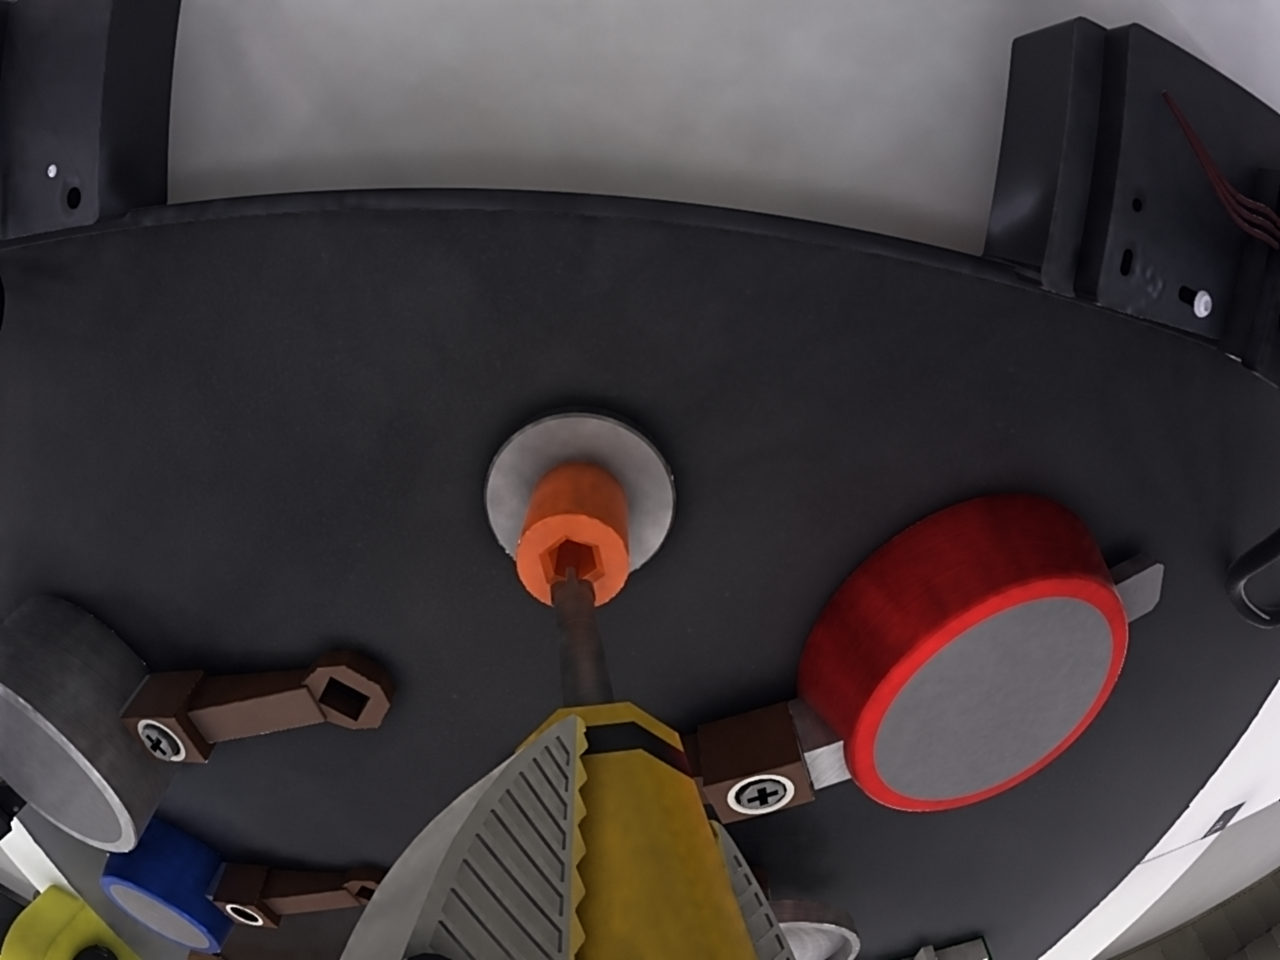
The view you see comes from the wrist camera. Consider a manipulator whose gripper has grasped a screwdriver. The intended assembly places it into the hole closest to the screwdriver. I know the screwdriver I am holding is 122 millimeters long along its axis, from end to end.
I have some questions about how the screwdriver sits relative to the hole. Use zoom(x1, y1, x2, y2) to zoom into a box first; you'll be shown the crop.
zoom(500, 500, 660, 660)
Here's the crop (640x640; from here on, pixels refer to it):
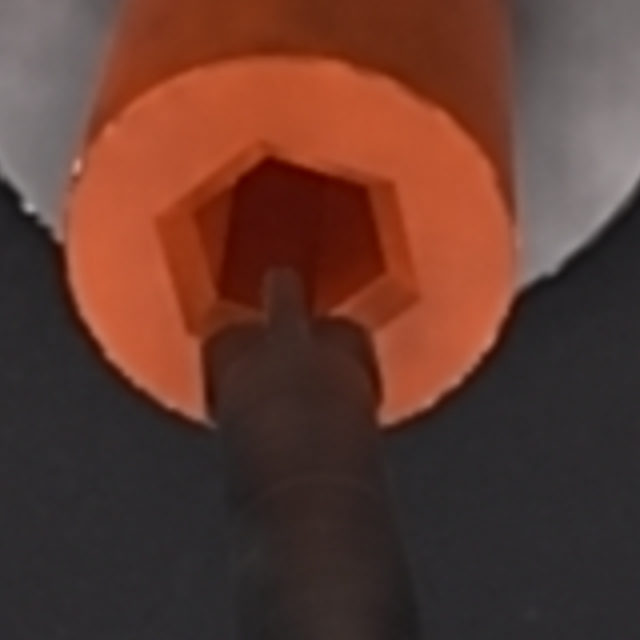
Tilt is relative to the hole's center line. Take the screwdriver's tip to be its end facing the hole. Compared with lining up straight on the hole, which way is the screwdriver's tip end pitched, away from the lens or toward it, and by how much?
Away from the lens, 9°
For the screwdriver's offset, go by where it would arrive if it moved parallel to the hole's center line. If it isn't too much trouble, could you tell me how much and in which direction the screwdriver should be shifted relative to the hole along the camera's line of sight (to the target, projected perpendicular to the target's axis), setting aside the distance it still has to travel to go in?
2 mm toward the camera
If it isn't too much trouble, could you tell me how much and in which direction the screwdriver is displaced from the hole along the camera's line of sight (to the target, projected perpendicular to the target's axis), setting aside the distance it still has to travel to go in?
2 mm away from the camera
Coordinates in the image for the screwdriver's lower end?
[284, 332]
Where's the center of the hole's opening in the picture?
[288, 259]
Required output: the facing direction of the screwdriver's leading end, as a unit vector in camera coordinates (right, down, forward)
[-0.16, -0.28, 0.95]
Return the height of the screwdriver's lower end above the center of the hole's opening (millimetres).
5 mm
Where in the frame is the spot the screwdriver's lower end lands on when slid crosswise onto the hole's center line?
[283, 302]
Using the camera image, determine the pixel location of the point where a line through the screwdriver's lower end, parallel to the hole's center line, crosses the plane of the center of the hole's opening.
[289, 288]
